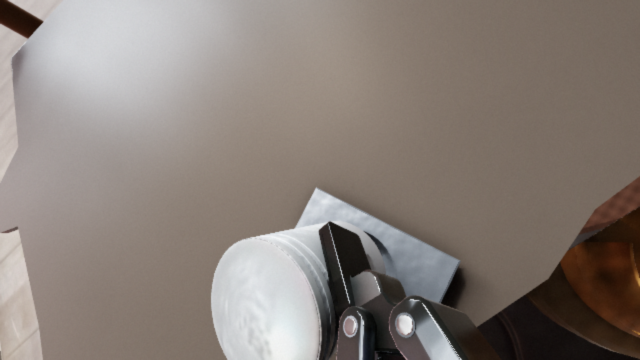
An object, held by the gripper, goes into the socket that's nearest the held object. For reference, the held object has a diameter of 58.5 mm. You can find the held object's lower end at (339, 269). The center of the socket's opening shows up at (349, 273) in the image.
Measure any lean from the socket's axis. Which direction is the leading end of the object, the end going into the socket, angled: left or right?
right
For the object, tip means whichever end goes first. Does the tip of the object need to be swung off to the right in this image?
No.
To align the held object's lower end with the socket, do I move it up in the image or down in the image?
down
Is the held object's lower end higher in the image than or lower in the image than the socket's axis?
higher
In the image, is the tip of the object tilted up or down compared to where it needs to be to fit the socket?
up
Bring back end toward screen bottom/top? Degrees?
Toward screen top, 9°
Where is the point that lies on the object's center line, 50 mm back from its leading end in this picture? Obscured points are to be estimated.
(286, 298)
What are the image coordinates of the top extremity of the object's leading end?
(334, 221)
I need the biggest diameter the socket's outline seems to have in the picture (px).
94 px
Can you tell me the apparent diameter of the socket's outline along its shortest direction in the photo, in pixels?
86 px
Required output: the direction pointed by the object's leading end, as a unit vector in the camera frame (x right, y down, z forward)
[0.54, 0.03, 0.84]
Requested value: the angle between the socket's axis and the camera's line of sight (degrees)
13°
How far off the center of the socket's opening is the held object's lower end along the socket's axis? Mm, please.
Can't tell exactly from nearly end-on: roughly 15 to 35 mm. A look from the side would settle it.
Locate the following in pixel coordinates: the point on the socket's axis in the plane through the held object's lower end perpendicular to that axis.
(342, 277)
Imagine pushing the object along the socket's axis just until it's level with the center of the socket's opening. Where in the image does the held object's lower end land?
(347, 266)
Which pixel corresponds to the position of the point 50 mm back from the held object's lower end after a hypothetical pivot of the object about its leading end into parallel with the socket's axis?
(311, 281)
